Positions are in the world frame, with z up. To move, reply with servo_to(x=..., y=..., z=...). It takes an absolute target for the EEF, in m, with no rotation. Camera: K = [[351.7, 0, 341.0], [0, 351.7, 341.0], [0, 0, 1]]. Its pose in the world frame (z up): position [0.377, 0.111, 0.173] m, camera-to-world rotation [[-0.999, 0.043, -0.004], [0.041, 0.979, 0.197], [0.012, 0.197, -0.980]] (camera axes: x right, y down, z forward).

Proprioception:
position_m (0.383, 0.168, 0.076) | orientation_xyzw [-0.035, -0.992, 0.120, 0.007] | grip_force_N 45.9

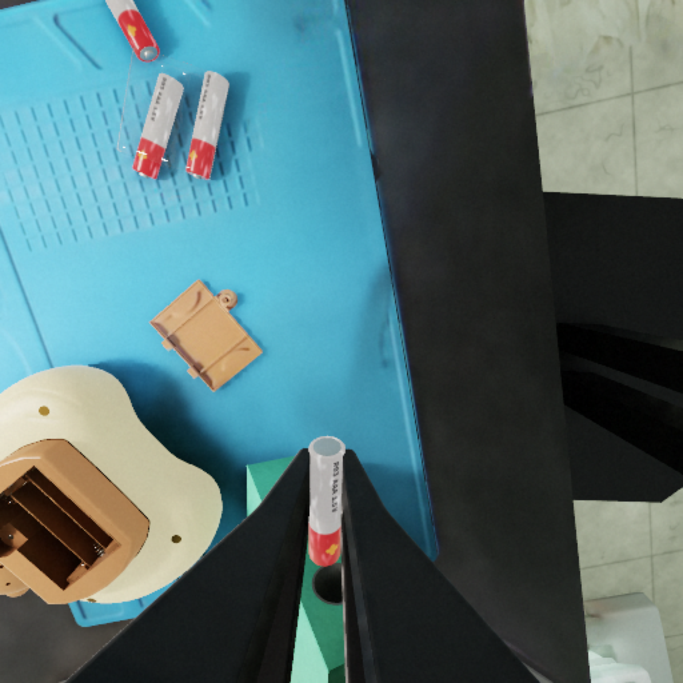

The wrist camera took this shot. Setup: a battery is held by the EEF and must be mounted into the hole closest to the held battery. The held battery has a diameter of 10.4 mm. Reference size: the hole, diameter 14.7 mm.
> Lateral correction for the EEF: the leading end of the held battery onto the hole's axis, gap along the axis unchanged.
servo_to(x=0.379, y=0.168, z=0.076)
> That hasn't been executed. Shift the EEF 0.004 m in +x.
servo_to(x=0.387, y=0.168, z=0.076)
